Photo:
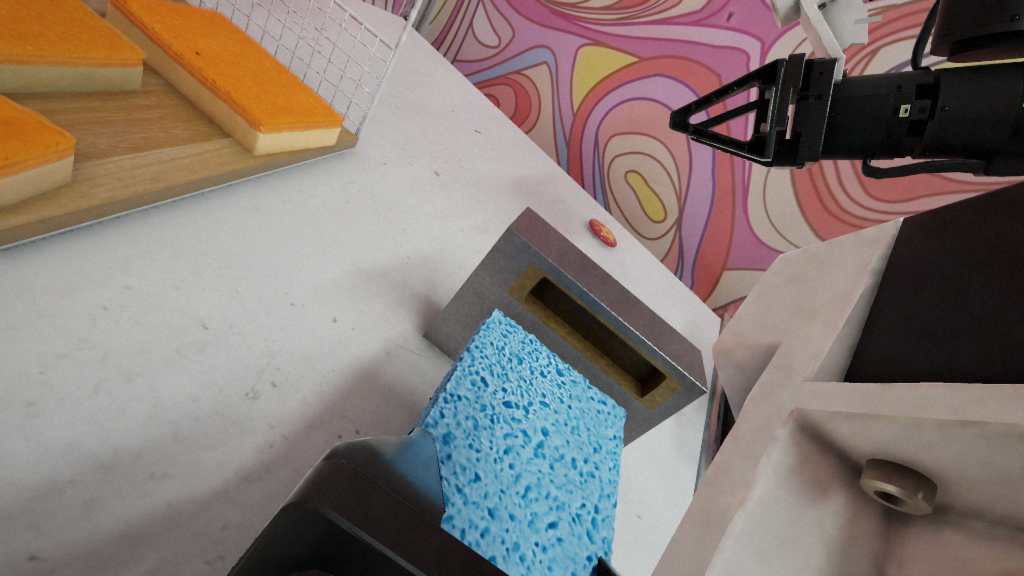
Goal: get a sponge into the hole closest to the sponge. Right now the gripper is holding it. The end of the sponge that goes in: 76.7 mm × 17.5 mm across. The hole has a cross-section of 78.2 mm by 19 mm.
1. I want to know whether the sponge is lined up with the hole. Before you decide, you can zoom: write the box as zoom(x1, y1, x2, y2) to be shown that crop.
zoom(330, 86, 820, 576)
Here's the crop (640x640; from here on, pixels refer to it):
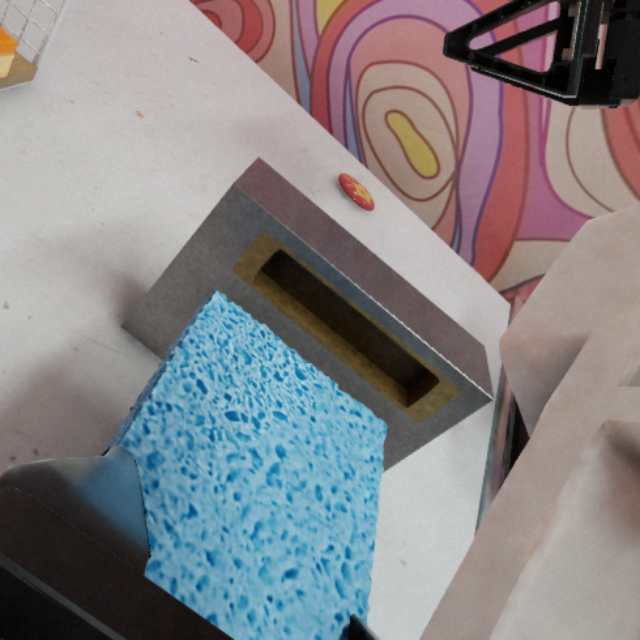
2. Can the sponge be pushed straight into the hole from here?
No. Tilt the sponge's rear end 4° toward the camera, pivoting on its leading end. Move the sponge 15 mm right and 6 mm toward the camera. Then slide it straight in.
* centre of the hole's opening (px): (345, 330)
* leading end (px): (290, 367)
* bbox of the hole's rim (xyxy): [249, 246, 443, 409]
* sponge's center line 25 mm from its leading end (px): (273, 418)
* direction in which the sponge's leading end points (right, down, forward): [0.29, -0.48, 0.83]
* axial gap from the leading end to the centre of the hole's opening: 23 mm
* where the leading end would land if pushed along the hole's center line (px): (302, 332)
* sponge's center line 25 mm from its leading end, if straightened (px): (274, 414)
